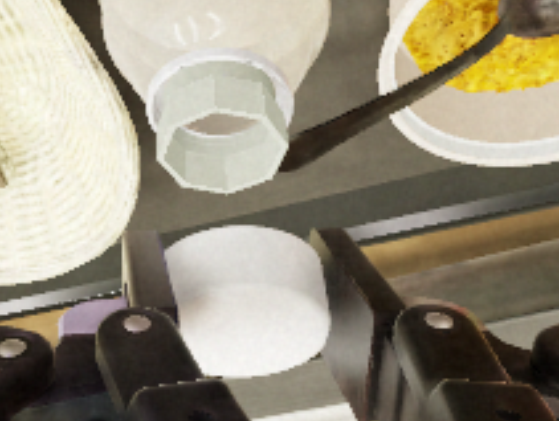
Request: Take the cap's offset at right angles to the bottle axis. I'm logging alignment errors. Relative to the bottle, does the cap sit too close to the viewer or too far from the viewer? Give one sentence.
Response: It sits too far from the viewer.
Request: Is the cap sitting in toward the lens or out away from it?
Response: out
